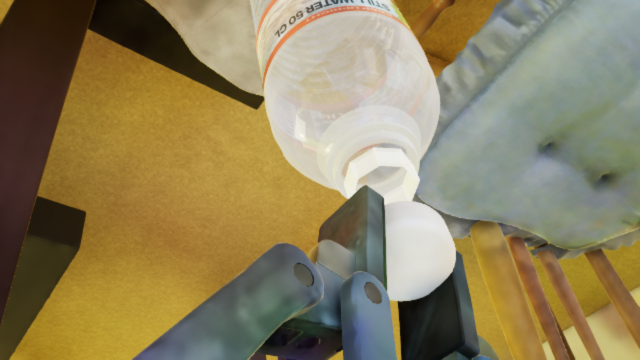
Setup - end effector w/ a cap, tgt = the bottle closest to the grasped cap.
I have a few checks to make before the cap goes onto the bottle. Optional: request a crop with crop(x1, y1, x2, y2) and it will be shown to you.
crop(300, 130, 470, 300)
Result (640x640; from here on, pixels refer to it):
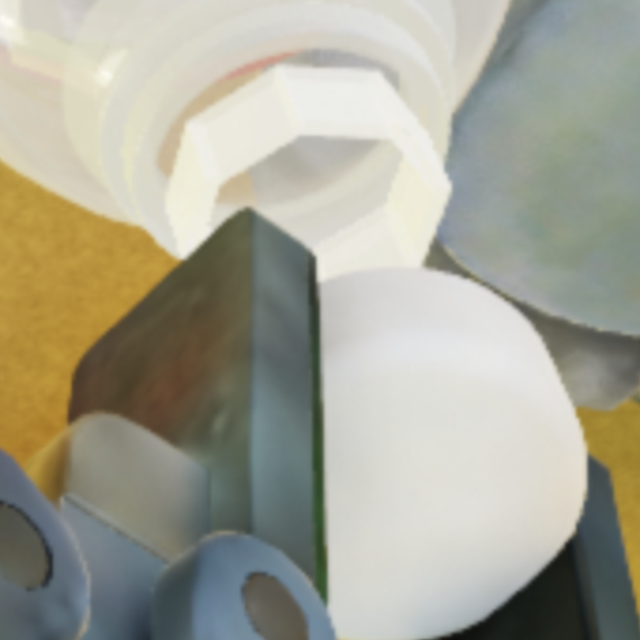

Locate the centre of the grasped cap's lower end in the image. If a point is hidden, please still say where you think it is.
(377, 423)

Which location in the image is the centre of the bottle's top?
(316, 223)

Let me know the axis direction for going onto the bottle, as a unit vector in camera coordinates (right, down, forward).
[-0.16, -0.65, 0.74]

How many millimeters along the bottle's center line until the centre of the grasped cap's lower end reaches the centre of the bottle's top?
18.8 mm

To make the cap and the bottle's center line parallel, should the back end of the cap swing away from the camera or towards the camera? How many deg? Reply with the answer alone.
Away, 15°

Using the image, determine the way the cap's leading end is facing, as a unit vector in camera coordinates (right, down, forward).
[-0.07, -0.45, 0.89]

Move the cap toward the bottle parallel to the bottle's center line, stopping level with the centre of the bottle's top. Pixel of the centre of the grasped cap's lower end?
(317, 259)

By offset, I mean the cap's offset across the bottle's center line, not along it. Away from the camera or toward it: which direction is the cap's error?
Away from the camera.

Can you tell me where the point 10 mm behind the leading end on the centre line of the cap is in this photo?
(404, 499)

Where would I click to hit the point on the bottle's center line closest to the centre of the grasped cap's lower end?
(376, 388)
